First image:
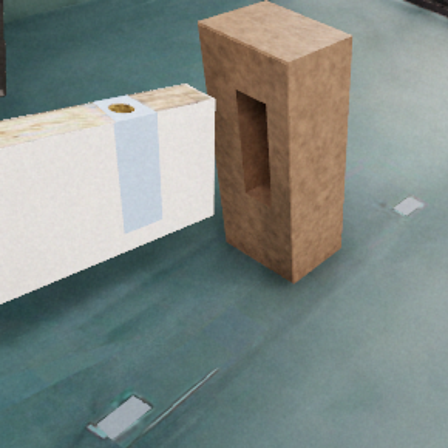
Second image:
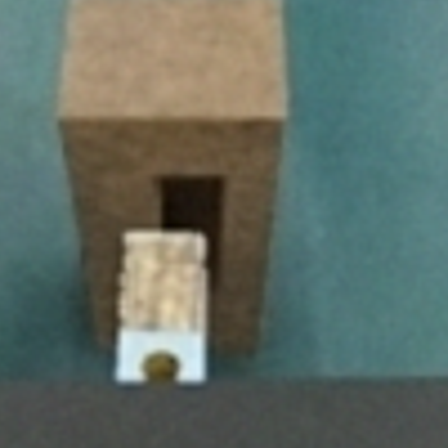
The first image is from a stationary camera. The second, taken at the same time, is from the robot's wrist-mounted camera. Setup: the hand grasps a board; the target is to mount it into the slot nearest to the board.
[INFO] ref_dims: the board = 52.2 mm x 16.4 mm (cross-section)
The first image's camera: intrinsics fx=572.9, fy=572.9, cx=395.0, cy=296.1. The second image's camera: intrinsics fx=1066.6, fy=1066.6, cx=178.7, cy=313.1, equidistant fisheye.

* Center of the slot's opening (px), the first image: (254, 152)
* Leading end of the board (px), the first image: (200, 153)
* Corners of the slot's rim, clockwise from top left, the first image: (235, 89), (266, 104), (271, 208), (245, 193)
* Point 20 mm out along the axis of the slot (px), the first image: (220, 170)
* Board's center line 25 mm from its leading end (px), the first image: (148, 169)
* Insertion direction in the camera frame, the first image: [0.58, -0.54, 0.62]
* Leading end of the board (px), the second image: (165, 308)
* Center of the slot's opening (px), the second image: (189, 237)
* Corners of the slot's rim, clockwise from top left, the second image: (151, 175), (226, 176), (221, 289), (157, 288)
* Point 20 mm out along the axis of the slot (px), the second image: (187, 306)
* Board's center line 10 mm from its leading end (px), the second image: (164, 343)
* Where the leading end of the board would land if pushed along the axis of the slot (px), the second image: (168, 218)
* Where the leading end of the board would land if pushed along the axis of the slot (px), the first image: (245, 131)

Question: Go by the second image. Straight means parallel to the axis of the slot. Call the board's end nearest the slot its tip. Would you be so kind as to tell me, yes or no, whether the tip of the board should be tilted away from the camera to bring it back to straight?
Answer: No

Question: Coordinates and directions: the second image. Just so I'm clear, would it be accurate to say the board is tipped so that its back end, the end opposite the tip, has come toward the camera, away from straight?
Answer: Yes

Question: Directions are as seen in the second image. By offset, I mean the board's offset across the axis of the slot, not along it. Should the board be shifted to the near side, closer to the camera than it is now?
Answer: No

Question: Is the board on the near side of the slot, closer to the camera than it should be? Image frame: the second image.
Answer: Yes

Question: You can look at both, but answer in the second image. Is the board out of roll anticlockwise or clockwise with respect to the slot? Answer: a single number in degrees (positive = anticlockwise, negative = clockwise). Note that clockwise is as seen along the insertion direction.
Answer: -0.9

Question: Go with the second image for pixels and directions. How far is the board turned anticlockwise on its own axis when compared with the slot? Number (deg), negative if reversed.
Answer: -0.9

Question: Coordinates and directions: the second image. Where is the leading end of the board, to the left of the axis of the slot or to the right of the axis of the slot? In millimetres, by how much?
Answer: 5.3 mm left

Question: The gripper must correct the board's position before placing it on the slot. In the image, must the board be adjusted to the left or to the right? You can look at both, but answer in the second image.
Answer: To the right

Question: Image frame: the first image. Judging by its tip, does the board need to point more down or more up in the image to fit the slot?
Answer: up

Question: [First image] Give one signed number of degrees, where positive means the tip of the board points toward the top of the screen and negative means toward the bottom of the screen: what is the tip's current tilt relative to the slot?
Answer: -6.6
